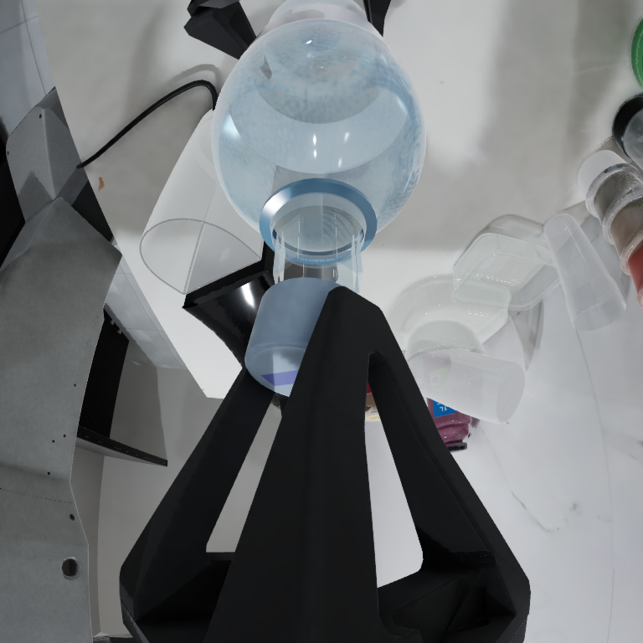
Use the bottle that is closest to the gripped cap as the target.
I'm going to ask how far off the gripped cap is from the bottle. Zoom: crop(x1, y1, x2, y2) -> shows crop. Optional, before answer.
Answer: crop(220, 190, 410, 380)
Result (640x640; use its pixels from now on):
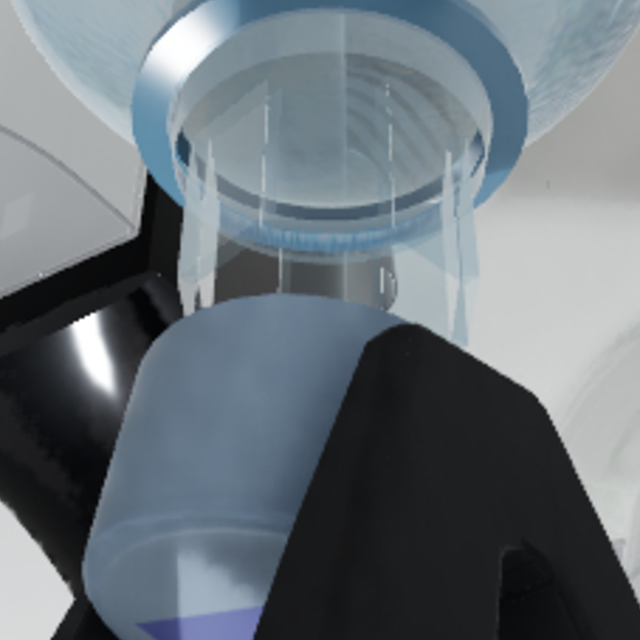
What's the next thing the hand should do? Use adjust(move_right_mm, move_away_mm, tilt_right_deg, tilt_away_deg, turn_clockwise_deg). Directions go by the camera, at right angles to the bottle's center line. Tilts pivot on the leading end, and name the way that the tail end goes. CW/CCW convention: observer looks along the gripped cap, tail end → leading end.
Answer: adjust(0.6, -7.1, 9, 8, 0)
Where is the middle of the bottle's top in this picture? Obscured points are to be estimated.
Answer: (328, 312)
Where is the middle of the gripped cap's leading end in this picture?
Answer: (319, 428)
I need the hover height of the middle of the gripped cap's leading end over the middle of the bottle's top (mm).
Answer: 6
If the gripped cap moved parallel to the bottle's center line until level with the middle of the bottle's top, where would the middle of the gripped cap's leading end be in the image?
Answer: (319, 365)
